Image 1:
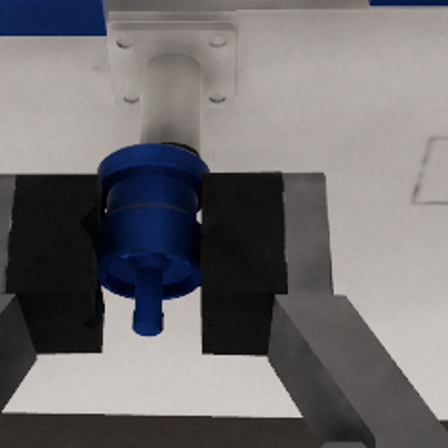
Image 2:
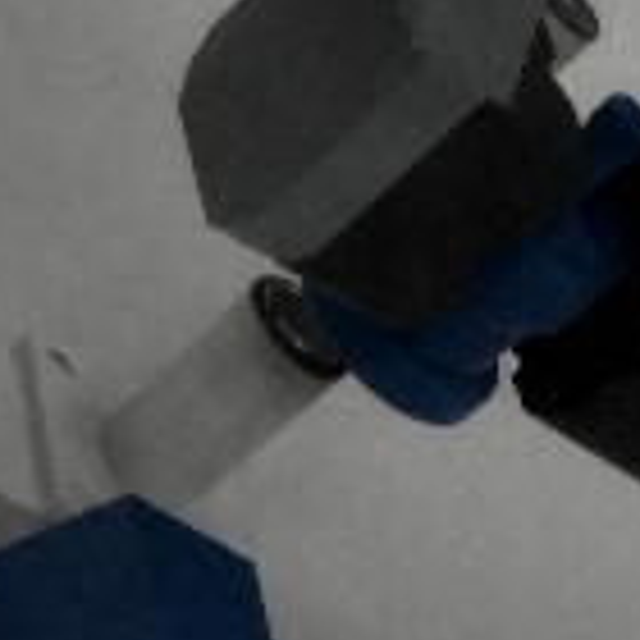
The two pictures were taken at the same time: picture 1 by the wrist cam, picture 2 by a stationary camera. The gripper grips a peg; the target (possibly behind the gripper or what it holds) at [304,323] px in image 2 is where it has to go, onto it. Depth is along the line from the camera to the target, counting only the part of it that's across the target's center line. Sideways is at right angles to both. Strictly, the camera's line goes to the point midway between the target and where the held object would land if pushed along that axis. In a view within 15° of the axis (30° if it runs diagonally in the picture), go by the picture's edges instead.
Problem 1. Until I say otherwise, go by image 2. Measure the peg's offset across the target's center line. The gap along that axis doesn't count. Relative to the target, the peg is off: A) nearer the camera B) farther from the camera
A
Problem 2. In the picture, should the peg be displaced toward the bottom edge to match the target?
No
